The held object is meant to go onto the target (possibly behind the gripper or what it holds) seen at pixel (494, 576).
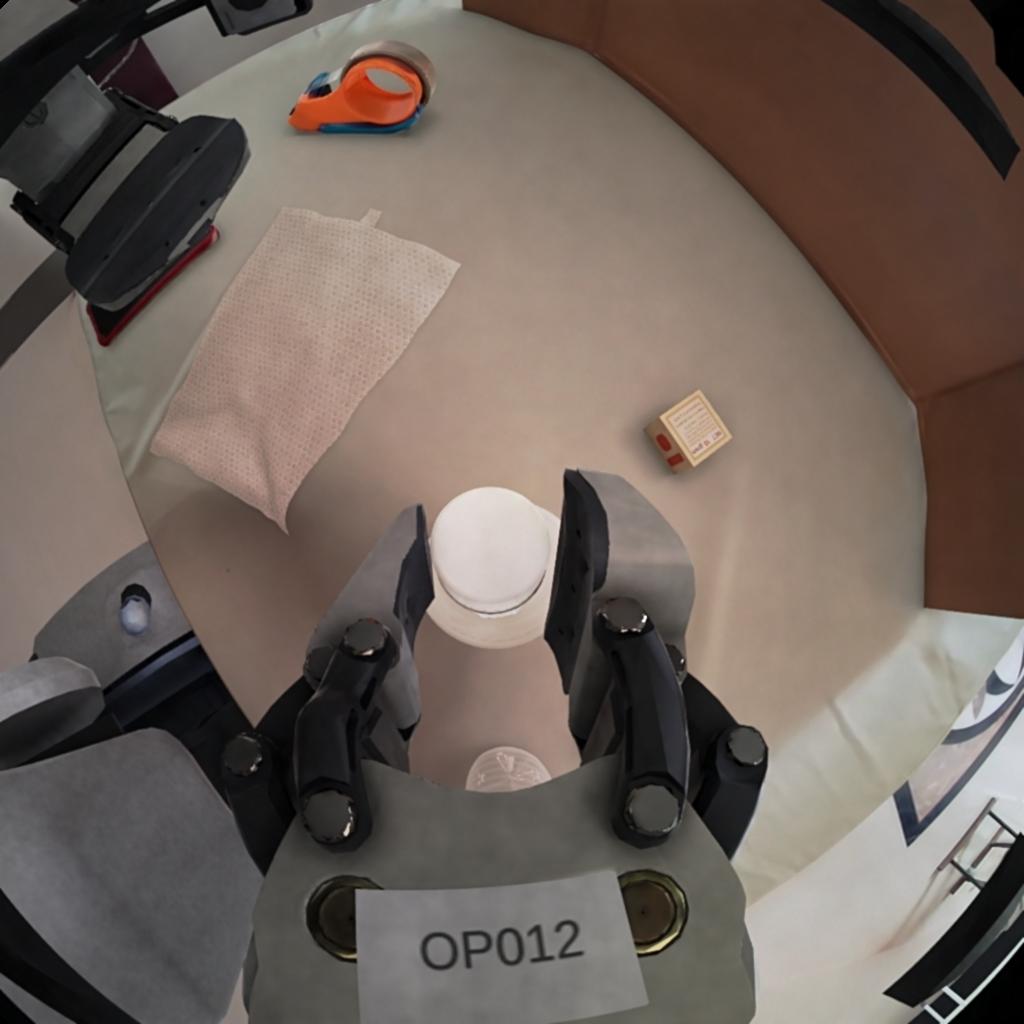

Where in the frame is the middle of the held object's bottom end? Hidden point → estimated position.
(491, 559)
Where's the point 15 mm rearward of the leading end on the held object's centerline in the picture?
(489, 547)
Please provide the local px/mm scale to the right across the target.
3.3
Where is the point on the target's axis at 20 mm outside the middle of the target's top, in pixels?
(494, 580)
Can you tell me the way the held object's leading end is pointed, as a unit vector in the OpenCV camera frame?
[-0.02, 0.30, 0.95]
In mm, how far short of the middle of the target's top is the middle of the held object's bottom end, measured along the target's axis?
Hard to tell when looking along the axis: probably 0 to 10 mm. A side view would settle it.
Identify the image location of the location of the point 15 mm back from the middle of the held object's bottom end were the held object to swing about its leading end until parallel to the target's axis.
(491, 560)
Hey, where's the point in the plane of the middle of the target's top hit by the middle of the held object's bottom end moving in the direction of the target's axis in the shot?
(491, 559)
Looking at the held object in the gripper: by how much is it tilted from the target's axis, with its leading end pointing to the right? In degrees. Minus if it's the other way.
1
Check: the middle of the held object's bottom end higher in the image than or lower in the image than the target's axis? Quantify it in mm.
Higher, 5 mm
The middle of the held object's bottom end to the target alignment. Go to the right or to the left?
Right
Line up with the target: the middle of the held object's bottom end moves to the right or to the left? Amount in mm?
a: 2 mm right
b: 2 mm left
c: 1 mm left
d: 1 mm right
d
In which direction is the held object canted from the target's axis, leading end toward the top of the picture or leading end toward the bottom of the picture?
Down
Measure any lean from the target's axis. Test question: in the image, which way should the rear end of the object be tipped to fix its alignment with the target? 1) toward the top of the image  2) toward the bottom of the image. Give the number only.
2
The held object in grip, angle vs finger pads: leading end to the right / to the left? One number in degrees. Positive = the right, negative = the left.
0
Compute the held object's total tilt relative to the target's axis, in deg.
13°
